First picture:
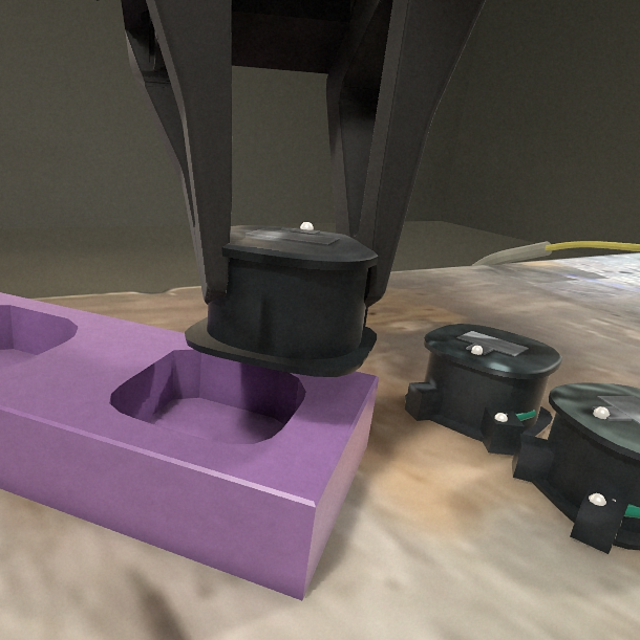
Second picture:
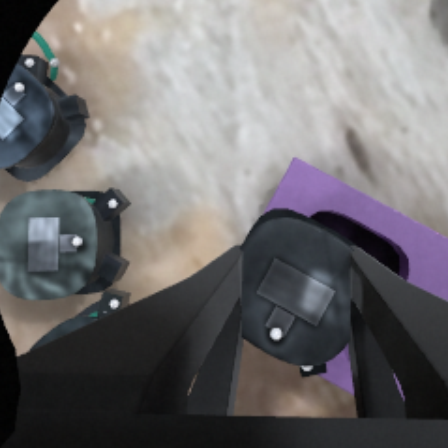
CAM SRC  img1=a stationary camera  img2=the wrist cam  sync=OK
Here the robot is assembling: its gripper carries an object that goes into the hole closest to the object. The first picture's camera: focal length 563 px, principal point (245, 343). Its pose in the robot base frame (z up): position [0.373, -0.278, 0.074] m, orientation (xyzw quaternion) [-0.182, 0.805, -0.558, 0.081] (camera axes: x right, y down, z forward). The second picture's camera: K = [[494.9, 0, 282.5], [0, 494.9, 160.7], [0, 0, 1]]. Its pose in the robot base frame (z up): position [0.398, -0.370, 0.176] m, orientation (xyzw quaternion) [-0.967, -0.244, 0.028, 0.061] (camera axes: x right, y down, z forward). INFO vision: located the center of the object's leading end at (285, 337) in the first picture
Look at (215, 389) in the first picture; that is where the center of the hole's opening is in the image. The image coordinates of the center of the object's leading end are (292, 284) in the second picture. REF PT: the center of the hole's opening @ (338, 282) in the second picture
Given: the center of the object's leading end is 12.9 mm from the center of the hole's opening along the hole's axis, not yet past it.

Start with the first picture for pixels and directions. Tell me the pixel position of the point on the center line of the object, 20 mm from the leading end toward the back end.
(295, 242)
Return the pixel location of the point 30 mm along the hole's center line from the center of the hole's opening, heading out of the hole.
(223, 253)
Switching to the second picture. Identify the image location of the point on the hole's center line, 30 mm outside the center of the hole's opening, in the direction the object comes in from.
(349, 295)
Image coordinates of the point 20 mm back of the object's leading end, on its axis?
(292, 297)
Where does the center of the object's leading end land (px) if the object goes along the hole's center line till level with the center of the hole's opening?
(293, 279)
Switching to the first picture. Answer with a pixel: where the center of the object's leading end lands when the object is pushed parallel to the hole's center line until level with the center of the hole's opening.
(279, 392)
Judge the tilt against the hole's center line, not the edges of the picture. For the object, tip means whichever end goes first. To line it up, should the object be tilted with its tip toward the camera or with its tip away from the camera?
Tilt it 2° with its tip away from the camera.
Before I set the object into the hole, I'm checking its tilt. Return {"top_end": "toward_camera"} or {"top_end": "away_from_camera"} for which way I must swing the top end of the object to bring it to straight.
{"top_end": "toward_camera"}
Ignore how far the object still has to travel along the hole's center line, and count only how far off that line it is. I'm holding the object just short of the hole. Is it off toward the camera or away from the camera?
It's off away from the camera.
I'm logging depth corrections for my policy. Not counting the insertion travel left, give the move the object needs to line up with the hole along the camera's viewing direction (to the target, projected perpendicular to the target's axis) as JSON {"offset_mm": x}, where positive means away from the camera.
{"offset_mm": -1}
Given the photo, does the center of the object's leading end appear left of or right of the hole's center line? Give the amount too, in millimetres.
Right, 14 mm
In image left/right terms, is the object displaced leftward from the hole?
No
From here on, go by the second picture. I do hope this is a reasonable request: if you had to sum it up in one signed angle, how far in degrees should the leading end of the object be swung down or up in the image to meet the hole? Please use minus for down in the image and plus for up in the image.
-2°
